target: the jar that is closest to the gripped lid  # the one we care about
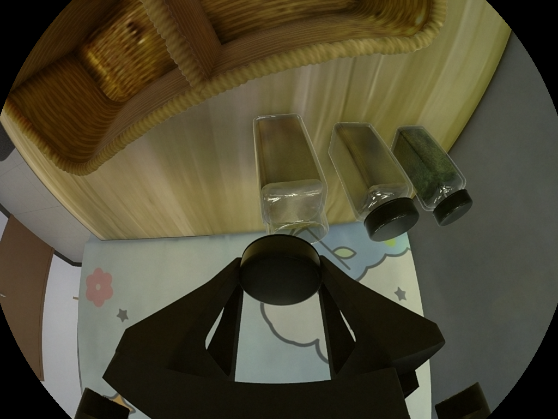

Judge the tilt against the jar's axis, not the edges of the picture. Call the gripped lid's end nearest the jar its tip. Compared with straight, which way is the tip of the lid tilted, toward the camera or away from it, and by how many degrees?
Away from the camera, 29°

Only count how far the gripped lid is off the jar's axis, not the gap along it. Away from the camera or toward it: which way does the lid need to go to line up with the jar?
away

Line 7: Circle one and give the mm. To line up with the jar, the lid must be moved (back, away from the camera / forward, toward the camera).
Back, away from the camera, 2.3 mm

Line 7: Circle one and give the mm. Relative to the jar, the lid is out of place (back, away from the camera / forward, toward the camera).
Forward, toward the camera, 2.3 mm

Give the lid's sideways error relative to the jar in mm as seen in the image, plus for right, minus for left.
-13.0 mm

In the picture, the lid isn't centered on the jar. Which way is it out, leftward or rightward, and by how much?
Leftward, 13.0 mm

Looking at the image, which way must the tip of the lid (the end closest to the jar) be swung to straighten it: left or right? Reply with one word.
left

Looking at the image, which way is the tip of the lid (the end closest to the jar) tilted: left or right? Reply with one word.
right

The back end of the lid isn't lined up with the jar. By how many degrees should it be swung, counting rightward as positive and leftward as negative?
+6°
